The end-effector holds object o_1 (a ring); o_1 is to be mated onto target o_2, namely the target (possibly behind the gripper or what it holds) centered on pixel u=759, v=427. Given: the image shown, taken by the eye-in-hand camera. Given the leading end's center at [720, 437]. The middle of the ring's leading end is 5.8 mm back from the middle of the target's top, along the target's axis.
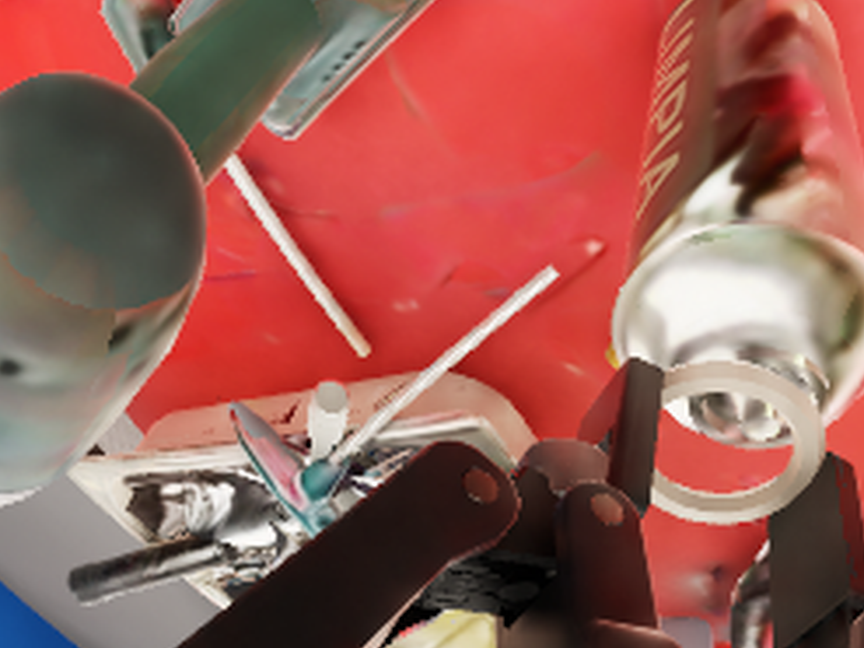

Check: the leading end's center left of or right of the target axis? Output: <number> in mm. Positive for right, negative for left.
-7.9
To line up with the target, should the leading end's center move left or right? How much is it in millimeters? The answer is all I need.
Right, 7.9 mm
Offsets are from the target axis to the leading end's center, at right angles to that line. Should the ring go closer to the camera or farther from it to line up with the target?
Farther
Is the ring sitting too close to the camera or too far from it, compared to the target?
Too close
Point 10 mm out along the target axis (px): [760, 467]
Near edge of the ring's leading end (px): [718, 355]
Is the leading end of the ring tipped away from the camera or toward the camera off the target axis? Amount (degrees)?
Away, 10.8 degrees
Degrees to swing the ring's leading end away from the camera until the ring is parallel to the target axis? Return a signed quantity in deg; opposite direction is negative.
-10.8
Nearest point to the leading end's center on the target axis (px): [760, 450]
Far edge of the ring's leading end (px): [721, 507]
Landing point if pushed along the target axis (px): [720, 414]
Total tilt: 10.8 degrees
